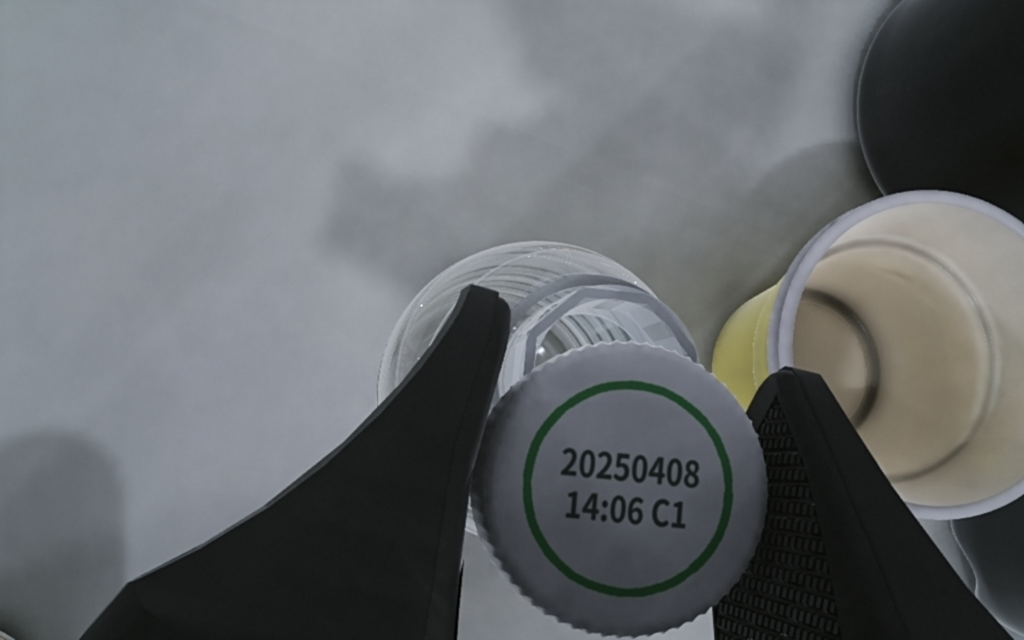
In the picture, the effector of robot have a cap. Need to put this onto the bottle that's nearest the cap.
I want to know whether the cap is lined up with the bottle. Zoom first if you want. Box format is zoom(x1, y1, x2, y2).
zoom(320, 60, 900, 640)
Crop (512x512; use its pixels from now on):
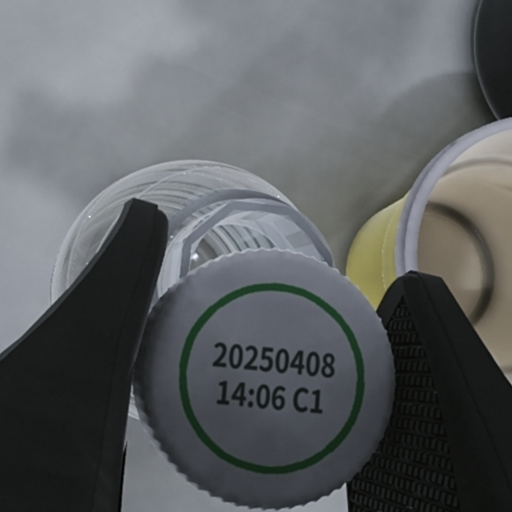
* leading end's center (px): [249, 374]
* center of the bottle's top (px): [257, 279]
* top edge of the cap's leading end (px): [248, 256]
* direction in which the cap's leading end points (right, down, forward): [-0.11, 0.12, 0.99]
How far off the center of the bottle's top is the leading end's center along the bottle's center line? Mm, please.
Can't tell exactly from nearly end-on: about 18 to 34 mm. A side view would settle it.
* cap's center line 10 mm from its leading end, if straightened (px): [267, 379]
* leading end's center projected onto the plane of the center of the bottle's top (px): [221, 367]
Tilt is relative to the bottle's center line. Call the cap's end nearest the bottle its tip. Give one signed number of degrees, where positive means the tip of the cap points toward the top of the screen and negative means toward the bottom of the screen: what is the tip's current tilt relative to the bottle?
-2
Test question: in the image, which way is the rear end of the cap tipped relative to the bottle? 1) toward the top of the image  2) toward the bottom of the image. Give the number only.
1
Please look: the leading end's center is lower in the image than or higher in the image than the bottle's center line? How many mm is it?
lower, 13.3 mm
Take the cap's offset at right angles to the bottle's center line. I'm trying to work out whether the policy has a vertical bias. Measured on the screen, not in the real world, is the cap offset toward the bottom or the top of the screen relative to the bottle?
Bottom
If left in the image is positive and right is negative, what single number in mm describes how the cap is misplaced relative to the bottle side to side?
+5.7 mm
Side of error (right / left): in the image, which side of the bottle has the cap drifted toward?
Left
